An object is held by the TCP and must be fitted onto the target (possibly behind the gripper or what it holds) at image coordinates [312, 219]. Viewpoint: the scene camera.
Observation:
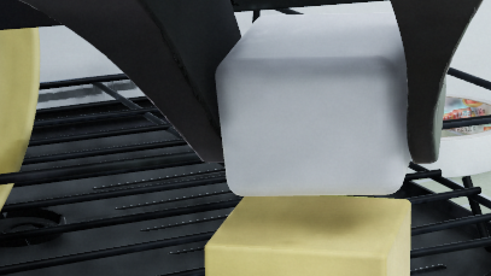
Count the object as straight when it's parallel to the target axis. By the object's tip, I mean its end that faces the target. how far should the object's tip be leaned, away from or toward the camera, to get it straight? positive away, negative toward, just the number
-5°
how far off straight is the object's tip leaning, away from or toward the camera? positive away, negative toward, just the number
+5°
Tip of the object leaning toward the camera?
No
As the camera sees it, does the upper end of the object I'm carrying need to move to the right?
Yes
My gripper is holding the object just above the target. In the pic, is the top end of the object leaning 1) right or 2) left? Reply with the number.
2
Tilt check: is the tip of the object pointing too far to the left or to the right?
right
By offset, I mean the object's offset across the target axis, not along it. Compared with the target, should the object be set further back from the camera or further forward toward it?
Further forward
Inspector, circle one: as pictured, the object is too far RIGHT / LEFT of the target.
Right
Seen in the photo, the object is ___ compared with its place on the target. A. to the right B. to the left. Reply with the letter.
A
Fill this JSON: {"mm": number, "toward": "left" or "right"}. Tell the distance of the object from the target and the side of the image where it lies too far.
{"mm": 3.3, "toward": "right"}
